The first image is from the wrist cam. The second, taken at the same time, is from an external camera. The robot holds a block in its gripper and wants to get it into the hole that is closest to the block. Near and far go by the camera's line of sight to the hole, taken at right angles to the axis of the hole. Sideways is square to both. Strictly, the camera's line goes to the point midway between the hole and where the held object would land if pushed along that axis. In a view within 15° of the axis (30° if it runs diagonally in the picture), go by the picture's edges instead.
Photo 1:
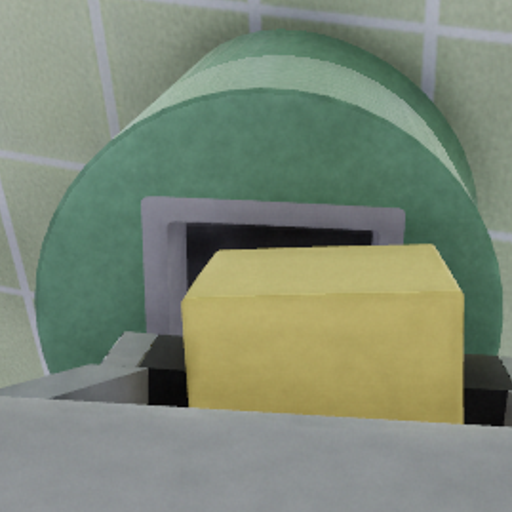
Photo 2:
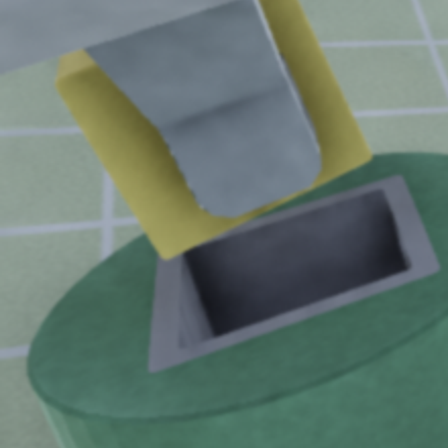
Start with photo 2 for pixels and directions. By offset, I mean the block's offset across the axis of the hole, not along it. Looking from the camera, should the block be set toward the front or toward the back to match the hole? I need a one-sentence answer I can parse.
It should be set toward the front.

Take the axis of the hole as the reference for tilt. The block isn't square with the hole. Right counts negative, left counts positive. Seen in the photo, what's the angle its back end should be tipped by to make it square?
-8.8°

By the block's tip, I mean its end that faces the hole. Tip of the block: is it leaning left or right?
Right.

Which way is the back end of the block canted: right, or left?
It's canted left.

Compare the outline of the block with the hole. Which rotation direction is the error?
Counterclockwise
